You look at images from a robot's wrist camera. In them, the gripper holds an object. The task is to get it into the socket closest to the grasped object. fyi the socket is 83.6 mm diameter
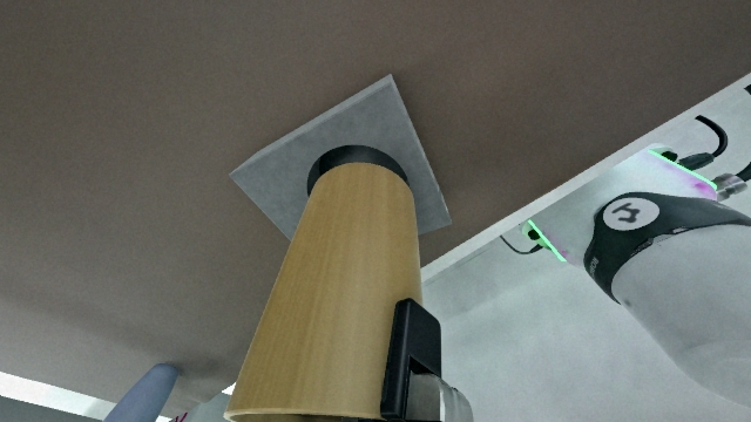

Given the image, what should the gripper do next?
Tilt the object's back end 7.5° closer to the camera, pivoting on its leading end. Move the object 5.2 mm left and 3.9 mm closer to the camera. Then push it straight in.
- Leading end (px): [362, 205]
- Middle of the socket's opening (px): [358, 195]
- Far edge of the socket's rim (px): [350, 234]
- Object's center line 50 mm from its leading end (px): [355, 256]
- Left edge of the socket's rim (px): [306, 185]
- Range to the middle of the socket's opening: 19.3 cm
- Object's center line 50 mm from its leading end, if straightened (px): [354, 249]
